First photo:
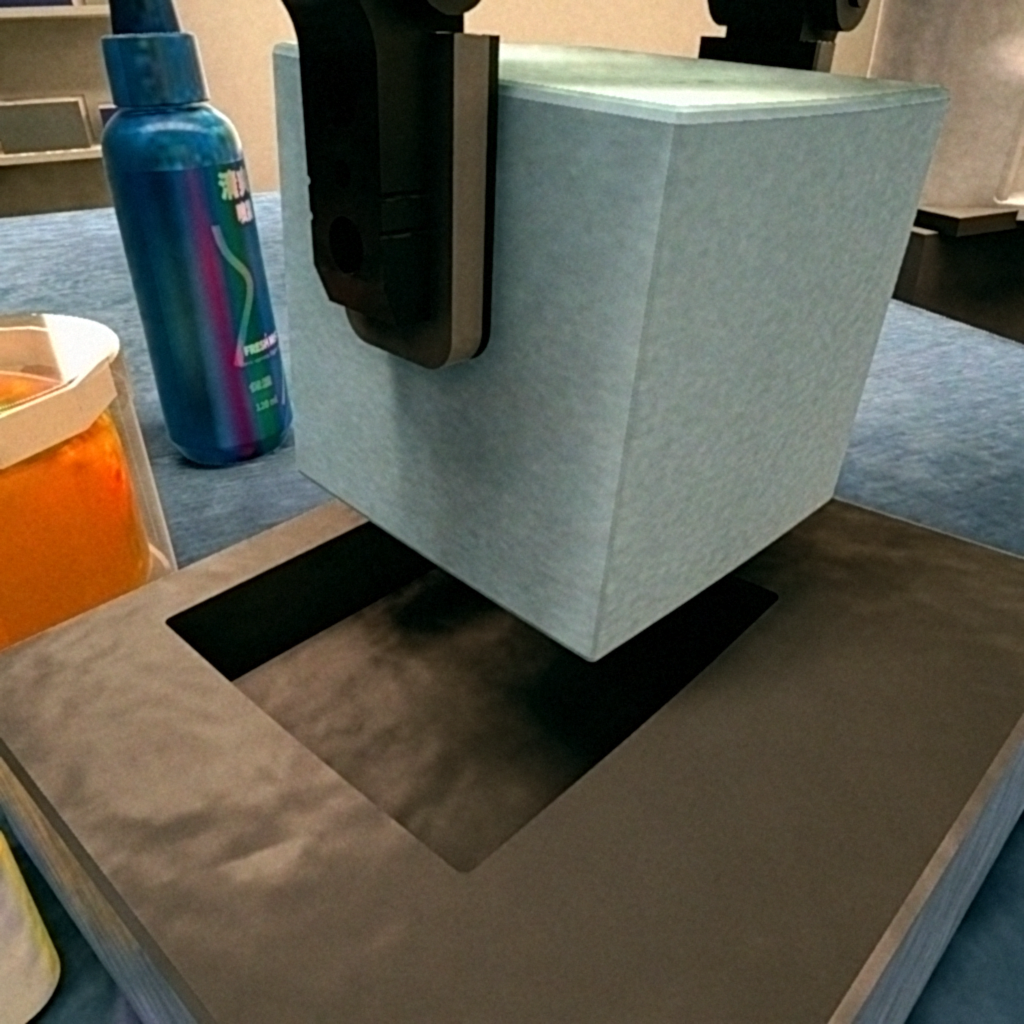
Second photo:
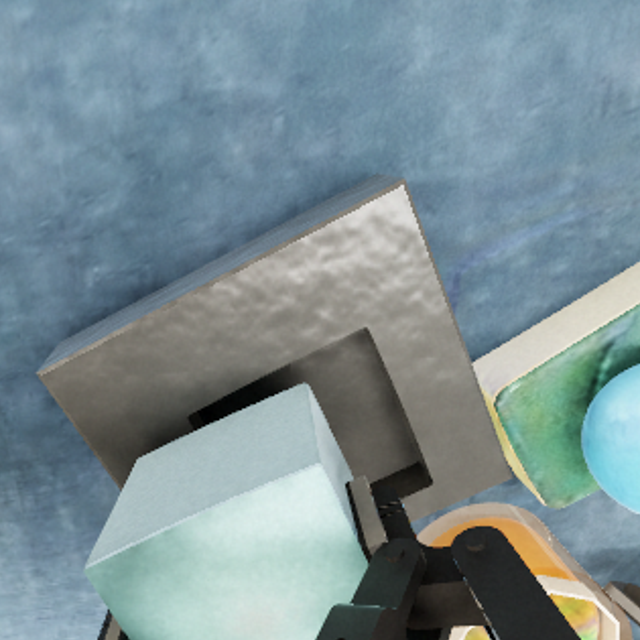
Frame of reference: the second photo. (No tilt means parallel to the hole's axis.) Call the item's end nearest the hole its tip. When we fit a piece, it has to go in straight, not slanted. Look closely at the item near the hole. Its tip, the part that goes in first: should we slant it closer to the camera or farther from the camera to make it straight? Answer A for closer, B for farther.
A

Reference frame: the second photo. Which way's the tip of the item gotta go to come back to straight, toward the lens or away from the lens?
Toward

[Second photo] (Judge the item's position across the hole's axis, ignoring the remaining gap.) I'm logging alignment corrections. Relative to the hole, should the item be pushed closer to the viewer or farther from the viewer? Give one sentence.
It should be pushed closer to the viewer.

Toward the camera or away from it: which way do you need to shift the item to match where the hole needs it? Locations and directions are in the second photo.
Toward

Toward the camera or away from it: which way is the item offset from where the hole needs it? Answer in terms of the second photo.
Away

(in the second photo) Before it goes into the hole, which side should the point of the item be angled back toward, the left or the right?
It should be angled back toward the left.

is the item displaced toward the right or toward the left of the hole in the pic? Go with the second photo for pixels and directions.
toward the left

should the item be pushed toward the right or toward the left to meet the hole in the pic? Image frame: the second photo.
toward the right

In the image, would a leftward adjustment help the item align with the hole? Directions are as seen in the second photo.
No
